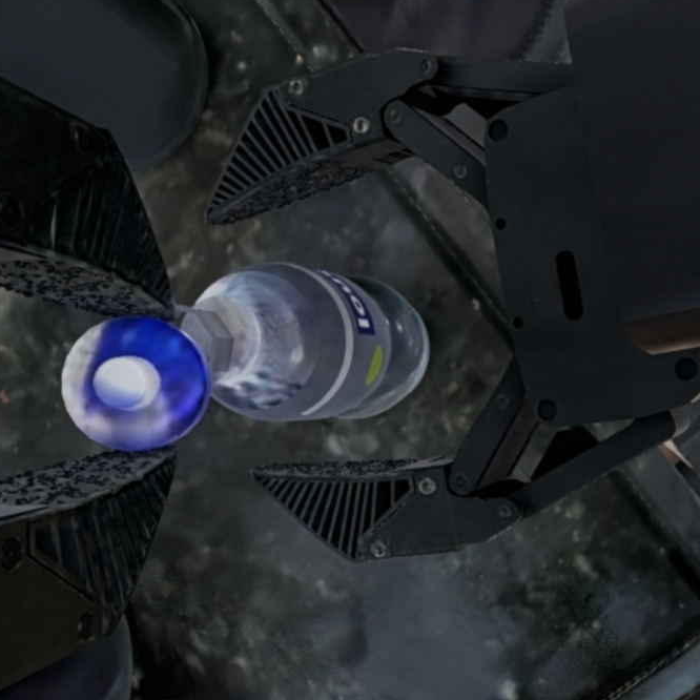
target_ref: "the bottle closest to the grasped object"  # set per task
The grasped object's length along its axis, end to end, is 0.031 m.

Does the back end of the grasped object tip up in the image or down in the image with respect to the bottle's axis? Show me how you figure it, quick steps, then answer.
Leading end at (145, 383)
30 mm back along its center line: (120, 382)
If it were straight, that would be at (72, 387)
The difference has a component of 4.7 px up in the image
At about 5.0 px/mm, that's 4.7 / 5.0 = 0.9 mm
Its back end leans asin(0.9 / 30) = 2° that way, so its leading end points down in the image
Answer: up
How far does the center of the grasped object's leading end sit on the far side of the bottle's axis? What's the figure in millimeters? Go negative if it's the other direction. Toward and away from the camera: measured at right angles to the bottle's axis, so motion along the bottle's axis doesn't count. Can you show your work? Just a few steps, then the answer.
Leading end at (145, 383), bottle at (175, 347)
Gap along the axis ≈ 32.7 mm
Pushed straight on, it lands at (204, 380)
Its miss has a component of 28.7 px closer to the camera
Scale that way ≈ 3.53 px/mm
Offset = 28.7 / 3.53 = 8.1 mm
Answer: -8.1
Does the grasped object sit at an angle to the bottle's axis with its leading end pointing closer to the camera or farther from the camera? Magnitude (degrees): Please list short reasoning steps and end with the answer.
If it were straight, the grasped object would be seen about 27° from end-on
It's seen about 9° from end-on
Its back end leans 27 - 9 = 18° closer to the camera, so its leading end points farther from the camera
Answer: farther, 18 degrees
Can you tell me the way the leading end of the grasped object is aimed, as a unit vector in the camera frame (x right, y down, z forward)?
[-0.21, 0.01, 0.98]
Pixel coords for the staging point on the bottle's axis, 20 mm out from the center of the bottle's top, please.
(138, 346)
